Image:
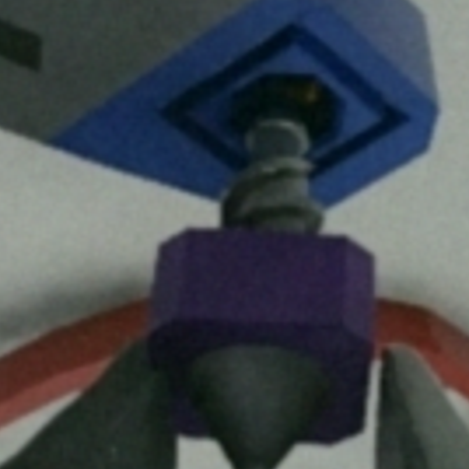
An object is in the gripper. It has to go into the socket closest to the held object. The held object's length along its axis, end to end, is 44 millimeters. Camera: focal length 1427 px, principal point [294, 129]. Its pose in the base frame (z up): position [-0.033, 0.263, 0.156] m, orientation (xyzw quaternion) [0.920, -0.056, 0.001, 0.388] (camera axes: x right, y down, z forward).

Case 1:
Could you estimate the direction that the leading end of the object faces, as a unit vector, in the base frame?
[0.09, 0.02, -1.00]

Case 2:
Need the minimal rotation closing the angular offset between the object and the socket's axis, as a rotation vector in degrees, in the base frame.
[-1, 5, 0]

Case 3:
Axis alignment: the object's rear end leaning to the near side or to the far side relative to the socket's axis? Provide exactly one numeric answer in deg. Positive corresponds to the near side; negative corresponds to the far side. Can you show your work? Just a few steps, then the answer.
If it were straight, the object would be seen about 45° from end-on
It's seen about 47° from end-on
Its rear end leans 47 - 45 = 2° to the far side, so its leading end points to the near side
Answer: -2

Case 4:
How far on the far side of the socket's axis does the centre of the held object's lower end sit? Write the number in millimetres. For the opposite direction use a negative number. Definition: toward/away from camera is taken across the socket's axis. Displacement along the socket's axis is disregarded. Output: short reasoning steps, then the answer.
Leading end at [278, 123], socket at [283, 116]
Gap along the axis ≈ 0.5 mm
Pushed straight in, it lands at [278, 120]
Its miss has a component of 3.3 px to the far side
Scale that way ≈ 6.34 px/mm
Offset = 3.3 / 6.34 = 0.5 mm
Answer: +0.5

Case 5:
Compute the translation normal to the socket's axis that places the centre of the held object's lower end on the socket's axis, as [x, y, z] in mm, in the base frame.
[0.7, 0.5, 0.0]

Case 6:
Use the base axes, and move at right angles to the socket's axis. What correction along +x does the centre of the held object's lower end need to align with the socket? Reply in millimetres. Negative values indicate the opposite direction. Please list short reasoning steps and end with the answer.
Move right ≈ 0.6 mm, along [1.00, -0.07, 0.00]
Move to the far side ≈ -0.5 mm, along [-0.07, -1.00, 0.00]
x: 0.6 × 1.0 + -0.5 × -0.07 = 0.6 mm
Answer: +0.6

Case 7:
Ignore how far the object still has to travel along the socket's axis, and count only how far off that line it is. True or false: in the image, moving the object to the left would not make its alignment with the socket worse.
False
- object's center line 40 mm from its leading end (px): [255, 441]
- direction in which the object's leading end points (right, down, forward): [0.05, -0.74, 0.68]
